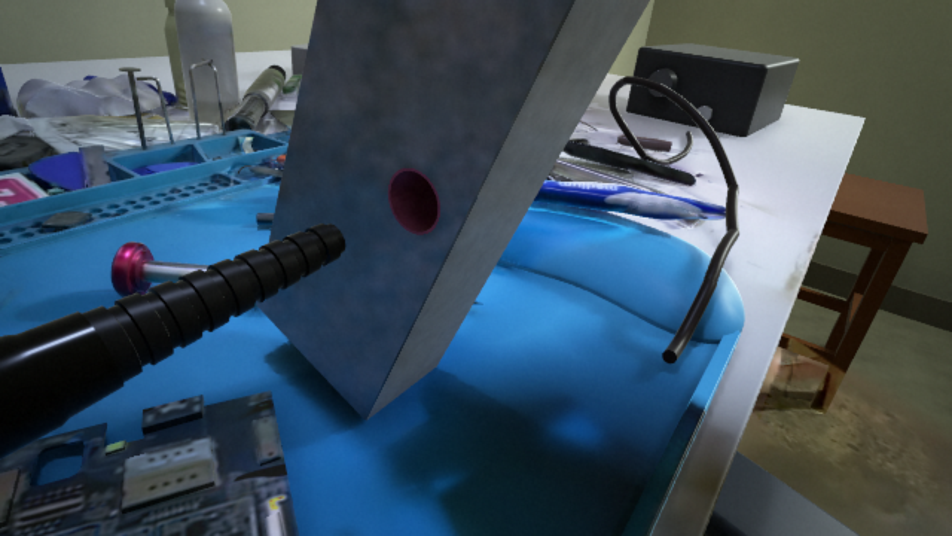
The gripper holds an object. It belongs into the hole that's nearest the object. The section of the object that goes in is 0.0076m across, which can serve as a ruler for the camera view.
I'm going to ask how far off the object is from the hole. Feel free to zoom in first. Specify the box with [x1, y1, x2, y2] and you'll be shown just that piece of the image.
[180, 90, 480, 390]
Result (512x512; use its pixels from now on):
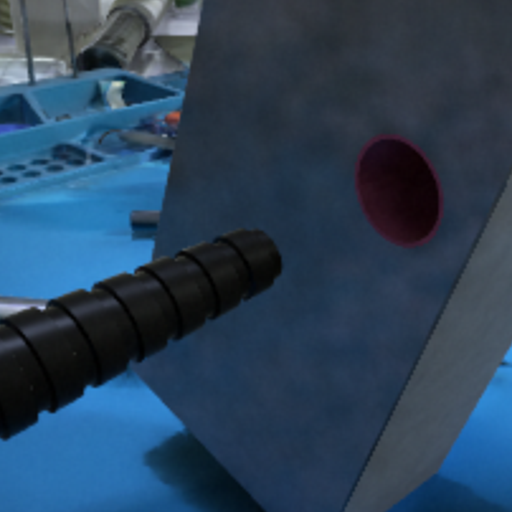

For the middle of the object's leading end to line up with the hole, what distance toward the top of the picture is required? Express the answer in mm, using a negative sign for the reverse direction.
0.9

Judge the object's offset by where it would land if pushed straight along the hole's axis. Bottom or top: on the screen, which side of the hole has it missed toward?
bottom

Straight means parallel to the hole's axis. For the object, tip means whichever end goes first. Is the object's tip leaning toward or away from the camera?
It's leaning toward the camera.

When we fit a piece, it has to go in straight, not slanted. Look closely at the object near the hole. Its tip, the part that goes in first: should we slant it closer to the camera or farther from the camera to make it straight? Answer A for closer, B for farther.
B

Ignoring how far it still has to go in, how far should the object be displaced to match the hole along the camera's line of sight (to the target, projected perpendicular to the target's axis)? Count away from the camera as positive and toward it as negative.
-1.3 mm

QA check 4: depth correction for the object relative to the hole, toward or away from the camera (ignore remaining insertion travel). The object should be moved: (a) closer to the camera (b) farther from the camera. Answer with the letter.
a

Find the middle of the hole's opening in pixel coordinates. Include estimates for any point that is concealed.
[397, 191]

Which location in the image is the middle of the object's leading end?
[266, 252]

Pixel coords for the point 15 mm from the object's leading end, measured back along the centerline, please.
[127, 318]

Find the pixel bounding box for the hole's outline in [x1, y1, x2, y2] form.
[358, 138, 439, 242]

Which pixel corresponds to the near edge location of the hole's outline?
[434, 177]

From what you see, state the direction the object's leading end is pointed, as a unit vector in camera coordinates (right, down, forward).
[0.63, -0.42, 0.65]

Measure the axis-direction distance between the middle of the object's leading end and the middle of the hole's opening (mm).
18.7 mm

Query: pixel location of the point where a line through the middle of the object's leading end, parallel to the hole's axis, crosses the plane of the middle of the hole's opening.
[393, 202]

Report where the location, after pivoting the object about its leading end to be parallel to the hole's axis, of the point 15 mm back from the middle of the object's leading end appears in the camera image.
[131, 306]
